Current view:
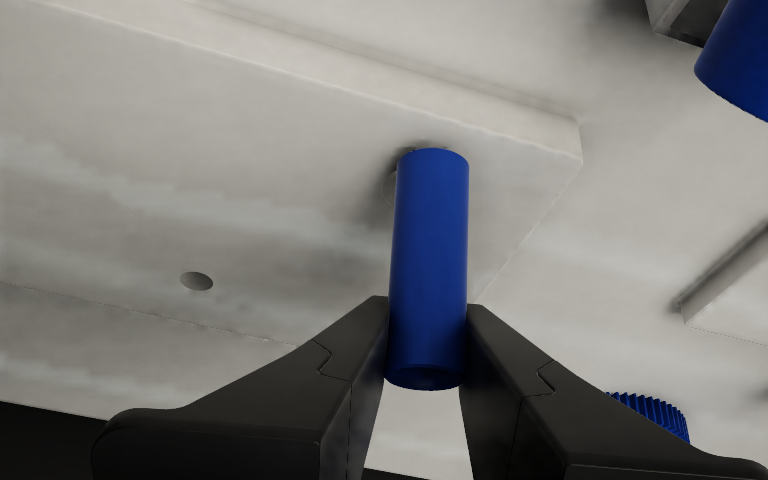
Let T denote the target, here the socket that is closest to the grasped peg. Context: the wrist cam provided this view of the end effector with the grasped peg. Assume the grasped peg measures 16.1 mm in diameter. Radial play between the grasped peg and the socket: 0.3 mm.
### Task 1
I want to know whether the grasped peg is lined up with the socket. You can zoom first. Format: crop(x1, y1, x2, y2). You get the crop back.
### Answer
crop(220, 60, 640, 480)
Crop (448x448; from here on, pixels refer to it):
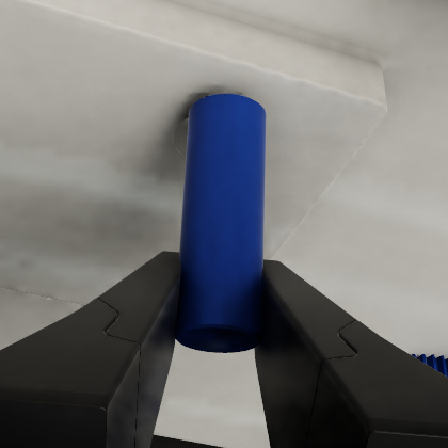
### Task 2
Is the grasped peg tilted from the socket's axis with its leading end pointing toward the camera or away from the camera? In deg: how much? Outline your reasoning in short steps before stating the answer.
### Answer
If it were straight, the grasped peg would be seen about 47° from end-on
It's seen about 58° from end-on
Its rear end leans 58 - 47 = 11° away from the camera, so its leading end points toward the camera
Final answer: toward, 11°
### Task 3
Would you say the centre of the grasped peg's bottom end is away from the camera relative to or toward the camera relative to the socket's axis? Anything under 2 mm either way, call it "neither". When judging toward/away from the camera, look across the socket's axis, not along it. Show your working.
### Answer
Leading end at [227, 113], socket at [211, 139]
Gap along the axis ≈ 2.3 mm
Pushed straight in, it lands at [227, 105]
Its miss has a component of 34.5 px toward the camera
Scale that way ≈ 3.16 px/mm
Offset = 34.5 / 3.16 = 10.9 mm
Final answer: toward
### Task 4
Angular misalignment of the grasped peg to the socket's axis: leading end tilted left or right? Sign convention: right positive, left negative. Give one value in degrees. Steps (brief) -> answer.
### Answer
Leading end at [227, 113]
30 mm back along its center line: [221, 245]
If it were straight, that would be at [225, 230]
The difference has a component of 2.9 px left
At about 5.27 px/mm, that's 2.9 / 5.27 = 0.6 mm
Its rear end leans asin(0.6 / 30) = 1° that way, so its leading end points right
Final answer: 1
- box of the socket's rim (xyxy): [173, 113, 250, 164]
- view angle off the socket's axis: 48°
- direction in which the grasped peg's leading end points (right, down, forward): [0.06, -0.89, 0.45]
